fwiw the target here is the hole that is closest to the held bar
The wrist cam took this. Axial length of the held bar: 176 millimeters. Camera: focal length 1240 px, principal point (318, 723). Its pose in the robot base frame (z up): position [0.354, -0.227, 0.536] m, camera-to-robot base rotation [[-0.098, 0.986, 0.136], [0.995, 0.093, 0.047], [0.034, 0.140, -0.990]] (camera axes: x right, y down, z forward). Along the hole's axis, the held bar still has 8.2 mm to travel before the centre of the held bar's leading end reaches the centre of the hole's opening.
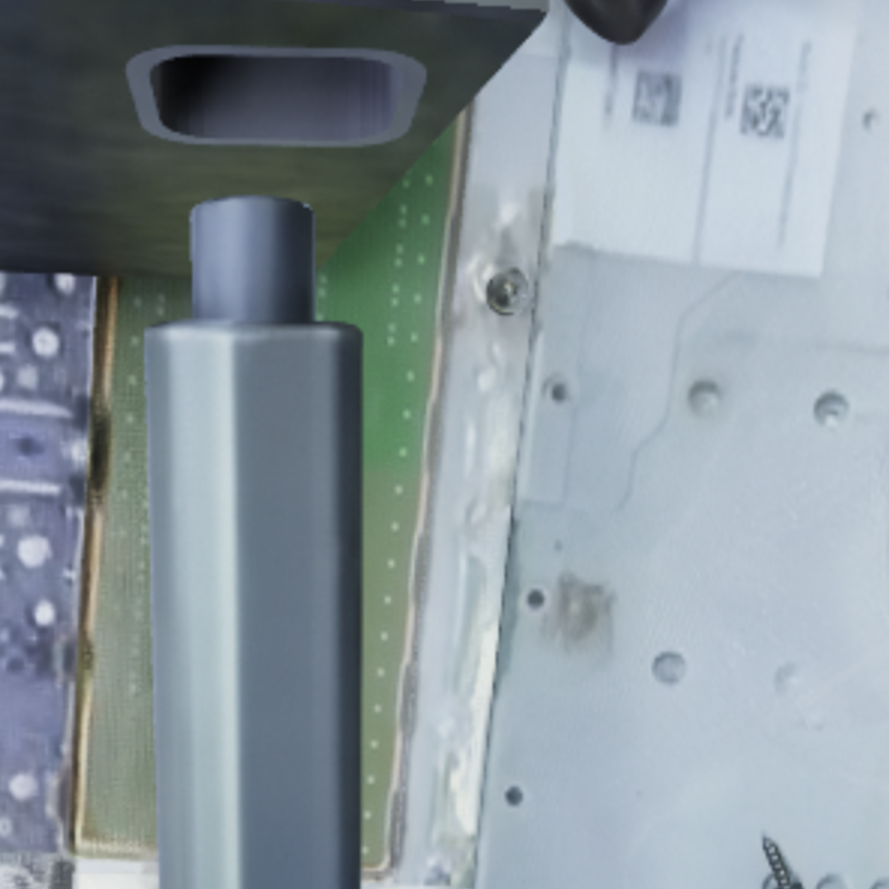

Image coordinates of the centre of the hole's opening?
(276, 101)
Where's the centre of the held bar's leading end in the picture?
(253, 210)
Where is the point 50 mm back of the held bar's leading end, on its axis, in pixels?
(260, 831)
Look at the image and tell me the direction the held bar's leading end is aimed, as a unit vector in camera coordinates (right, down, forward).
[0.00, -0.99, -0.16]
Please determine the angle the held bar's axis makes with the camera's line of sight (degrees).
77°
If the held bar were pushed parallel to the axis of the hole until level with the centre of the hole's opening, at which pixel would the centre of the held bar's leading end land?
(252, 99)
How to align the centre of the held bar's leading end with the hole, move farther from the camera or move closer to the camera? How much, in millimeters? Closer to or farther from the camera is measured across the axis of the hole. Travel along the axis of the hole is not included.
farther, 0.3 mm
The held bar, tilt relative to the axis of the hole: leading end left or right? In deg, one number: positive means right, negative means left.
0
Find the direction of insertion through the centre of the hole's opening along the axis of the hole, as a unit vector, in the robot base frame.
[-1.00, -0.10, 0.00]
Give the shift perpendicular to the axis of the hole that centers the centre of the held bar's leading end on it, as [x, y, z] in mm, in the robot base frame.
[-0.2, 1.8, -0.3]
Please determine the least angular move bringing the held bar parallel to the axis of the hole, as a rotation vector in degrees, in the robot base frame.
[0, -1, 0]
